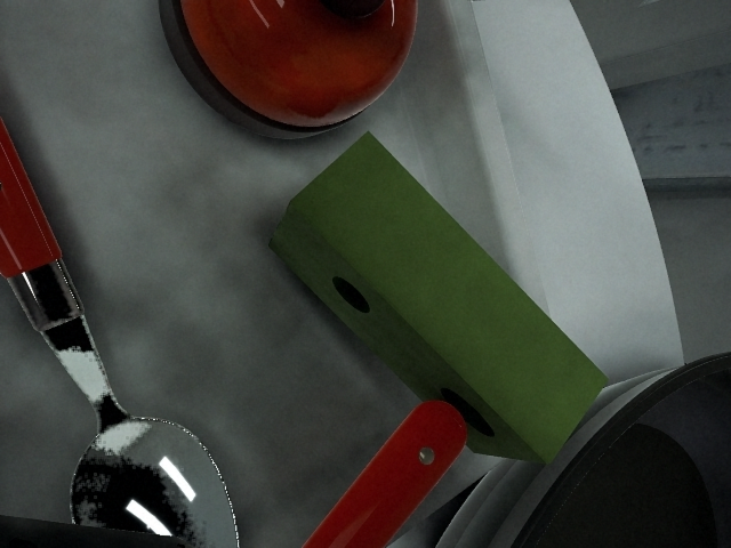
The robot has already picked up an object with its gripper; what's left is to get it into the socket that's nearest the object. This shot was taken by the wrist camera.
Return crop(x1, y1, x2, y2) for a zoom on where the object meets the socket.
crop(360, 338, 570, 548)
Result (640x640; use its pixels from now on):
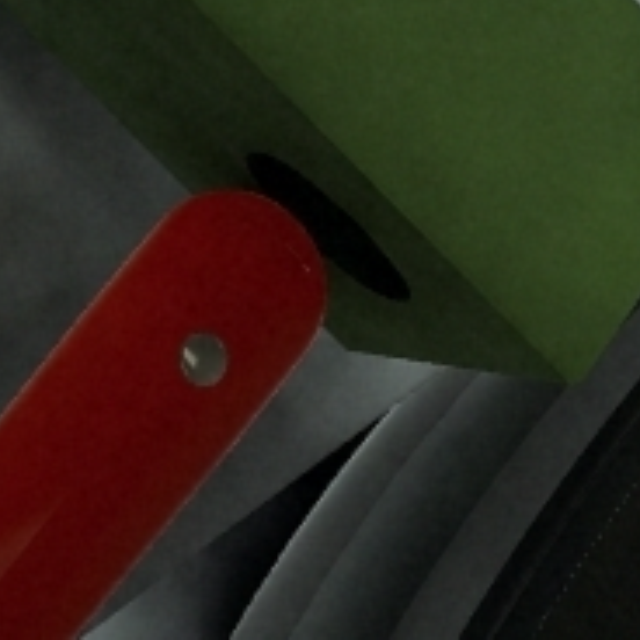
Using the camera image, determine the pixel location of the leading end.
(289, 217)
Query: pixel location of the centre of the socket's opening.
(326, 226)
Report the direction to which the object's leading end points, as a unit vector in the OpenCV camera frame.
[0.66, -0.66, 0.36]
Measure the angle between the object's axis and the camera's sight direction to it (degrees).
72 deg
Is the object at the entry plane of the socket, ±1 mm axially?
Yes
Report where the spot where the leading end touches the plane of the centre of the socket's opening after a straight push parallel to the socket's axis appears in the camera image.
(291, 214)
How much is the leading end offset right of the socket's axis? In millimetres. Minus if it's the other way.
-3.1
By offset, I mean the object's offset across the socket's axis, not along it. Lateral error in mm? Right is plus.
-3.1 mm
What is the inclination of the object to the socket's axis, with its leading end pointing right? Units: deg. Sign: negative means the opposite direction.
0
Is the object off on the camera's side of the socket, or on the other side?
the other side
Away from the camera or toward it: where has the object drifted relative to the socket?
Away from it
